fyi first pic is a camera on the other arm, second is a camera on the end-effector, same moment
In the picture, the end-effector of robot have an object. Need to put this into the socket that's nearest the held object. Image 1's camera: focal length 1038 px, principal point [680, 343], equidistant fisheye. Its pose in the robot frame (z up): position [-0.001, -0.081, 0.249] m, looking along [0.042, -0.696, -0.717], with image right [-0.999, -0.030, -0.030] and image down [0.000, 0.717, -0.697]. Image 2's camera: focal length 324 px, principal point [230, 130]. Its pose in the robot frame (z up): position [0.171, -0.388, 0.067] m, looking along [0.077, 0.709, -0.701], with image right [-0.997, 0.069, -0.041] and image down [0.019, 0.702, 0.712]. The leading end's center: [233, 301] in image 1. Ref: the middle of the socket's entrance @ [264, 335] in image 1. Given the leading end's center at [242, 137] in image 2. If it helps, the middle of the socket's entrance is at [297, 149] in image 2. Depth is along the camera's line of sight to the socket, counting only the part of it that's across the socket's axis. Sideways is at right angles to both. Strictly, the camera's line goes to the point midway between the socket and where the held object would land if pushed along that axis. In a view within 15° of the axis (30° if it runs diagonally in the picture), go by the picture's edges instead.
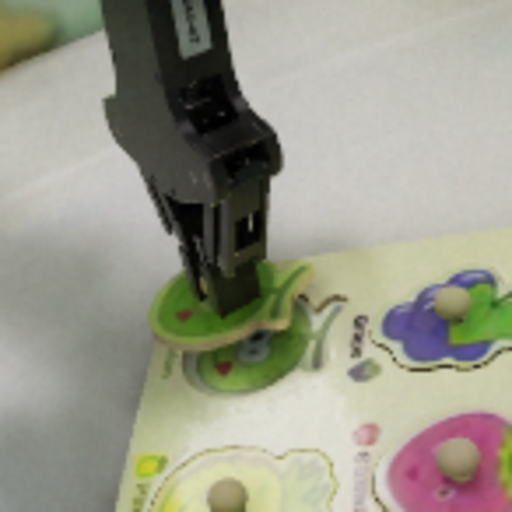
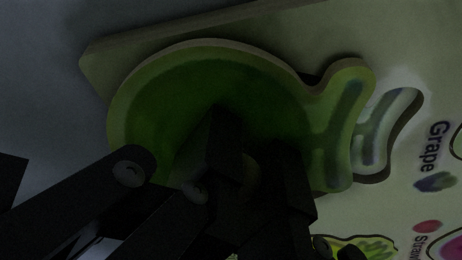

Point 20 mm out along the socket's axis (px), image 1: [247, 294]
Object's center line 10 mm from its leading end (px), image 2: [242, 166]
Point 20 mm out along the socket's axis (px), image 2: [306, 214]
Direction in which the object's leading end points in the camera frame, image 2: [0.02, -0.61, 0.79]
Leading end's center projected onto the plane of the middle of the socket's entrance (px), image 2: [243, 120]
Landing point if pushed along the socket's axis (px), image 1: [238, 313]
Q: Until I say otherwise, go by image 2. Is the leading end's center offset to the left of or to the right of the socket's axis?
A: Left
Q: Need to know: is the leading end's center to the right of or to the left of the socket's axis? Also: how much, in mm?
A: 13.9 mm left
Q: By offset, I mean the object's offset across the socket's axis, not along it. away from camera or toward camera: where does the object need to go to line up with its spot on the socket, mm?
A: away from camera, 12.3 mm
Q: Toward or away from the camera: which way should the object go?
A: Away from the camera
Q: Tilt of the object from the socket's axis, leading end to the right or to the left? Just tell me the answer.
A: Left
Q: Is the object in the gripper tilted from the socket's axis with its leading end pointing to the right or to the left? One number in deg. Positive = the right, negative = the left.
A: -2
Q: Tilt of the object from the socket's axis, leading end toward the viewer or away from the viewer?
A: Away
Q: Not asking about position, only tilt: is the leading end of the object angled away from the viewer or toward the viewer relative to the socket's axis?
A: Away
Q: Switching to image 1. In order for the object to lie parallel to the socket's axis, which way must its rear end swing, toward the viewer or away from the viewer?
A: Toward
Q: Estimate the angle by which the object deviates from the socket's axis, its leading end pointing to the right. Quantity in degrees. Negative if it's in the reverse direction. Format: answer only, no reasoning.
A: -5
